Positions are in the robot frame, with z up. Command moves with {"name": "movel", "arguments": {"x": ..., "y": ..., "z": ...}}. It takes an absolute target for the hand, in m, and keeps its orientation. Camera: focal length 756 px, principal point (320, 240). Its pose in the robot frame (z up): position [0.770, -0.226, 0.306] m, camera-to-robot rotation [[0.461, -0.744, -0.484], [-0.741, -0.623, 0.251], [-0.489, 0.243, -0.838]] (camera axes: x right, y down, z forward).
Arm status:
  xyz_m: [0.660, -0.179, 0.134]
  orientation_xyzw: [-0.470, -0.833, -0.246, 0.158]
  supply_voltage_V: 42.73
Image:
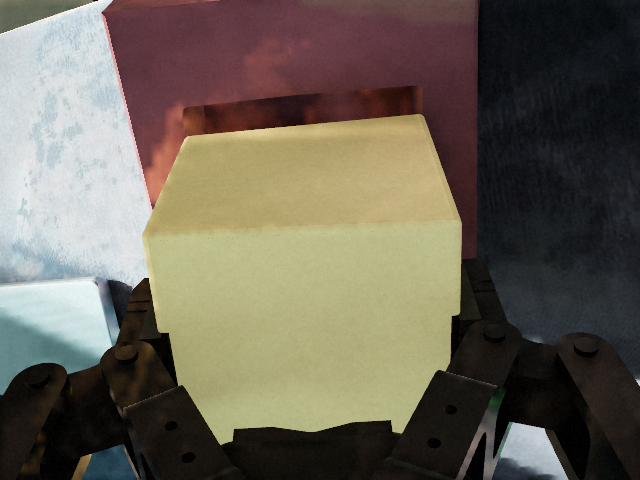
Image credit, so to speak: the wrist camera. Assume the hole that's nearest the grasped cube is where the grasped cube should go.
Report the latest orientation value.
[-0.470, -0.833, -0.246, 0.158]
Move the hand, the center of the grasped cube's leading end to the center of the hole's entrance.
{"name": "movel", "arguments": {"x": 0.665, "y": -0.173, "z": 0.130}}
